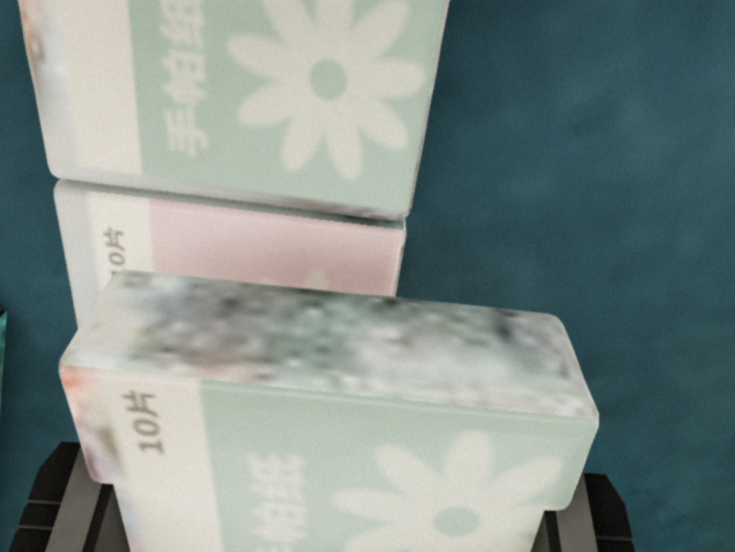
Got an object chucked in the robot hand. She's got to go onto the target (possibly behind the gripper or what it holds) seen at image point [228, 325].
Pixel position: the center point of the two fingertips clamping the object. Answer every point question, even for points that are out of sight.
x=332, y=454
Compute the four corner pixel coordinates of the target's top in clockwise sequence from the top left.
x=51, y=189, x=404, y=229, x=369, y=433, x=85, y=402
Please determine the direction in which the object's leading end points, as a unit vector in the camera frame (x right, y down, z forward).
[0.06, -0.62, 0.78]
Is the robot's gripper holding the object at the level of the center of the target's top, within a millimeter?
no
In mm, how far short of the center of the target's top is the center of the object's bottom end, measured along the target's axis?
30 mm
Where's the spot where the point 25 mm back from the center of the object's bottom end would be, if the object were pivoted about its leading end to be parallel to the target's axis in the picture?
x=327, y=507
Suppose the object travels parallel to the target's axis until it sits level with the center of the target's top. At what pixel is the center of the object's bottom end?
x=341, y=318
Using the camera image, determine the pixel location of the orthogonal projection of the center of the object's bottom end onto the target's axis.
x=199, y=410
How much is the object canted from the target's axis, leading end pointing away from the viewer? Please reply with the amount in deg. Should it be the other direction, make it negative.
-1
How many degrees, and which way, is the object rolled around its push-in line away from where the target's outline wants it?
4° counterclockwise.
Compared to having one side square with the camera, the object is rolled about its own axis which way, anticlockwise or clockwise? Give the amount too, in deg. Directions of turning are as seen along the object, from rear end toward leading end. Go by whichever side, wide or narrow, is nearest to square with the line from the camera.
anticlockwise, 2°
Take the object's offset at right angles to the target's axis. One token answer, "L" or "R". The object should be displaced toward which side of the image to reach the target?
L
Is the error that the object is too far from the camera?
No
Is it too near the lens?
Yes
